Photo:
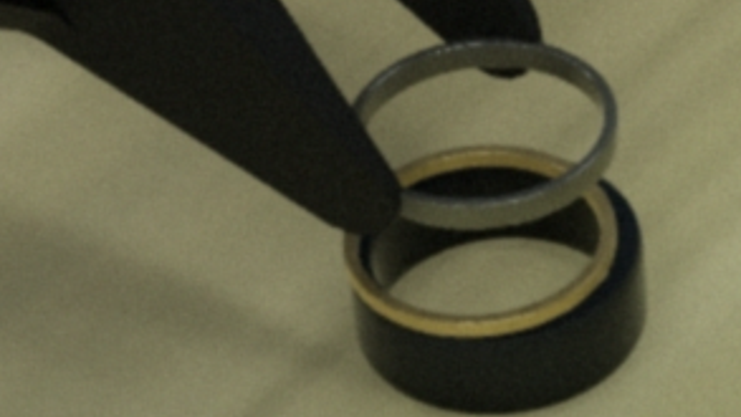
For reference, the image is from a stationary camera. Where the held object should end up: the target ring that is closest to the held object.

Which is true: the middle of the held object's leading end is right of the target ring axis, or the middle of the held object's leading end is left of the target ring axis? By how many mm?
Right, 1.0 mm
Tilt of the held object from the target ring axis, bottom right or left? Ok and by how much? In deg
Right, 0.3°
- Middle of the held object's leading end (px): (483, 143)
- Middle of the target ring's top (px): (478, 230)
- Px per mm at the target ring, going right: 12.9
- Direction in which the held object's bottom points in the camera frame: [0.07, 0.79, 0.61]
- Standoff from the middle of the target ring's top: 8.8 mm
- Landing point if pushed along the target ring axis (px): (492, 231)
